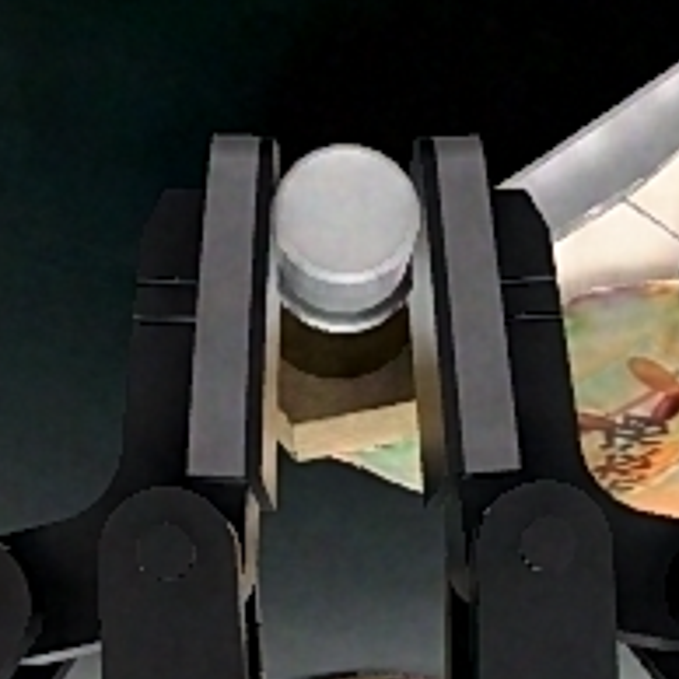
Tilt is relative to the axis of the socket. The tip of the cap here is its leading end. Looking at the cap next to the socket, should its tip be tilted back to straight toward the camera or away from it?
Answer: Its tip should be tilted back toward the camera.
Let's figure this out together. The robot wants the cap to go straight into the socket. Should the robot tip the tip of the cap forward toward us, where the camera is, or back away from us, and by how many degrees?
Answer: Forward toward us, 7.6 degrees.
